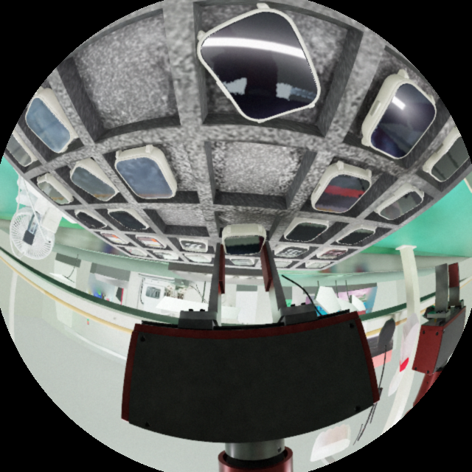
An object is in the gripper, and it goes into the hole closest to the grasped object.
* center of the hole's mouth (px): (246, 228)
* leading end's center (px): (243, 234)
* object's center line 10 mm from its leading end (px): (243, 244)
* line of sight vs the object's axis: 64°
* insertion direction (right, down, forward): [0.06, -0.92, 0.39]
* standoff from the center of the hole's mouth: 7.0 mm
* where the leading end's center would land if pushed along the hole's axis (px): (243, 227)
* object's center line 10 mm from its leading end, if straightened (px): (242, 244)
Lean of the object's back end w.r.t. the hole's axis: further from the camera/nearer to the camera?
nearer
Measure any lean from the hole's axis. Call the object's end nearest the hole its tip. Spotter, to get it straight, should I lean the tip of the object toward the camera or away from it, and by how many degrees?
Toward the camera, 3°
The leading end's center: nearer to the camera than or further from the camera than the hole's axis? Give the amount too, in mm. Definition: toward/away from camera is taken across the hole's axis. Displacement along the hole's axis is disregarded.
Hard to tell from this view: somewhere between 5.0 mm nearer and 5.0 mm further. I'd look again from closer, or from another side.
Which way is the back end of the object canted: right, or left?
It's canted right.
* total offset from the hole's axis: 2.8 mm
